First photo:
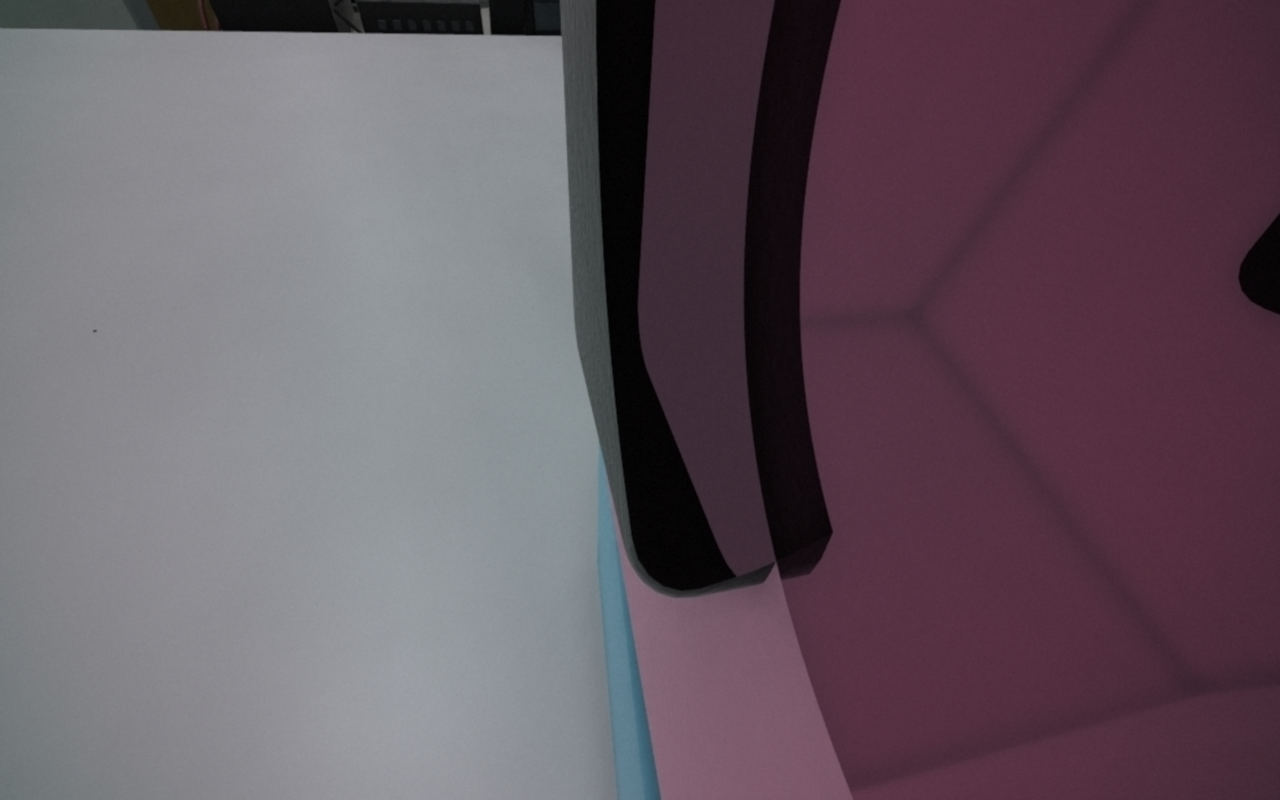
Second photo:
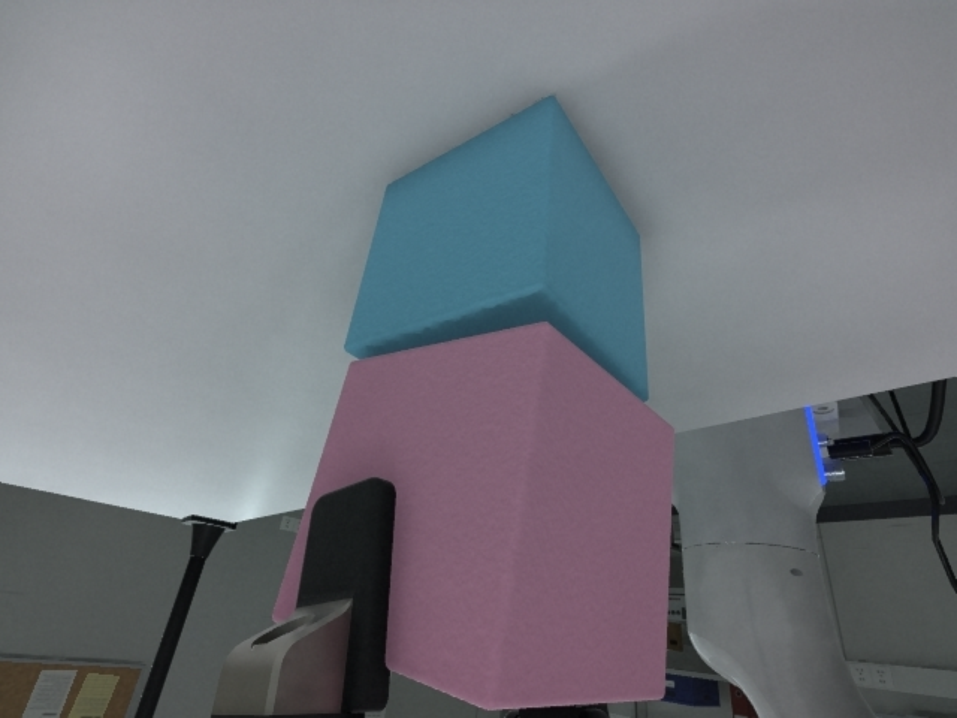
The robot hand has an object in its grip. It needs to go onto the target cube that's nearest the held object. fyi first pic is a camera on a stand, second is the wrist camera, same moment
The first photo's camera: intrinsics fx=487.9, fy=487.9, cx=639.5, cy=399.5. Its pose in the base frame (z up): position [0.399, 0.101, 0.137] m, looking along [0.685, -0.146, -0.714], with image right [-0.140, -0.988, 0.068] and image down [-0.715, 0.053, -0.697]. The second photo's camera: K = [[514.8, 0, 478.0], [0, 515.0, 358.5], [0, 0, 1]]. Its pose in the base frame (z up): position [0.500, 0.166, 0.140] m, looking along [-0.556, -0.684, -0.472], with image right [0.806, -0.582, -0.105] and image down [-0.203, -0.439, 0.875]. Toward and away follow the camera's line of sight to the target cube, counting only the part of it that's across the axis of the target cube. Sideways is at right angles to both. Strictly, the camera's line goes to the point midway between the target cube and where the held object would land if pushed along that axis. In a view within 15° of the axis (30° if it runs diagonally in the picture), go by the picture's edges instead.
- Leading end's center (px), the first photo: (834, 482)
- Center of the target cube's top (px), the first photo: (838, 536)
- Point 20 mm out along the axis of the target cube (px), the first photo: (905, 443)
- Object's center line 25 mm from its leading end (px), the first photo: (947, 355)
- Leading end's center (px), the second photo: (512, 393)
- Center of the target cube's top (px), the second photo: (499, 377)
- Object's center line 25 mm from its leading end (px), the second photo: (496, 491)
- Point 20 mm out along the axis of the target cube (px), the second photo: (492, 449)
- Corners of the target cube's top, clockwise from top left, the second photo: (339, 350), (542, 285), (651, 403), (475, 430)
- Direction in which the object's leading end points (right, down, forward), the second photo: [0.18, -0.90, 0.39]
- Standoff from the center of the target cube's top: 5.7 mm
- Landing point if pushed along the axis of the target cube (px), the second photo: (514, 373)
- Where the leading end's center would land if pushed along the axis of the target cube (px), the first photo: (820, 505)
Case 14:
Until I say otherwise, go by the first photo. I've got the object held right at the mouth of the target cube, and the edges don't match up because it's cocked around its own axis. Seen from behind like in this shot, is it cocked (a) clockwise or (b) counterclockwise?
b
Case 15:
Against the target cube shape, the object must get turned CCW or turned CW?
CW
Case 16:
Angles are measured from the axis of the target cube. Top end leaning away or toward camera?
toward
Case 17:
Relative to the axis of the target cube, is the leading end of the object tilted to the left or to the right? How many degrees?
6° left
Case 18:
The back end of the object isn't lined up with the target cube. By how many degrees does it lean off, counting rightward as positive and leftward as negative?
+6°
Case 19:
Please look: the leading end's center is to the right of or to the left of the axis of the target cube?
Left
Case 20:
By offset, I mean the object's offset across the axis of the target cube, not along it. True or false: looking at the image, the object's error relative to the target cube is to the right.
False
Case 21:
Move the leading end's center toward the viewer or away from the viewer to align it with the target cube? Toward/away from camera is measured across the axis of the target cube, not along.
Toward
